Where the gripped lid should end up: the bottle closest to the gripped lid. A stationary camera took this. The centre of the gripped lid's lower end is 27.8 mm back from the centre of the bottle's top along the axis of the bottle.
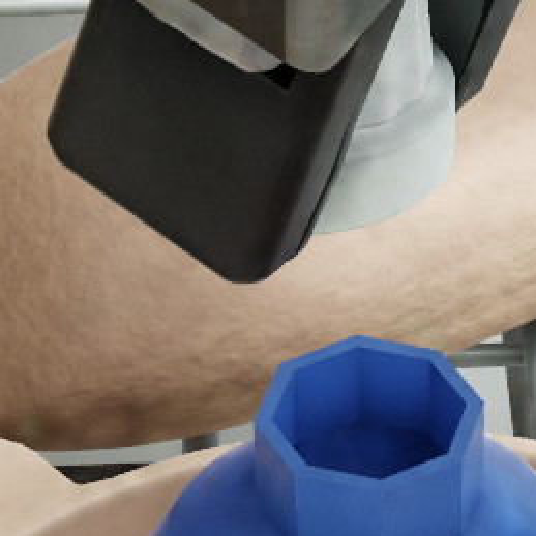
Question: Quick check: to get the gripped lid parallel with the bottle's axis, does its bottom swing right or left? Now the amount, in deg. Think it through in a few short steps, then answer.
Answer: Bottom at (305, 155)
10 mm back along its center line: (298, 49)
If it were straight, that would be at (303, 56)
The difference has a component of 5.2 px left
At about 12.54 px/mm, that's 5.2 / 12.54 = 0.4 mm
Its rear end leans asin(0.4 / 10) = 2° that way, so its bottom points right
=> left, 2°
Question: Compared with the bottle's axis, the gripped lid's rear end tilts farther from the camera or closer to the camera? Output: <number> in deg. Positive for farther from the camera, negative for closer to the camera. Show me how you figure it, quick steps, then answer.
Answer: Bottom at (305, 155)
10 mm back along its center line: (298, 49)
If it were straight, that would be at (303, 56)
The difference has a component of 7.8 px farther from the camera
At about 7.51 px/mm, that's 7.8 / 7.51 = 1.0 mm
Its rear end leans asin(1.0 / 10) = 6° that way, so its bottom points closer to the camera
=> 6
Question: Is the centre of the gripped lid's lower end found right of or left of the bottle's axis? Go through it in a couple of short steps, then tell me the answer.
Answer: Bottom at (305, 155), bottle at (370, 411)
Gap along the axis ≈ 27.8 mm
Pushed straight on, it lands at (310, 412)
Its miss has a component of 59.5 px left
Scale that way ≈ 11.75 px/mm
Offset = 59.5 / 11.75 = 5.1 mm
=> left
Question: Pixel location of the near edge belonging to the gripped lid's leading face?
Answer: (304, 239)
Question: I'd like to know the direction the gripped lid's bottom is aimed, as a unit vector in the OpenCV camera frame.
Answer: [0.05, 0.88, 0.48]
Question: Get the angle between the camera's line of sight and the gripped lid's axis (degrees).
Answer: 58°
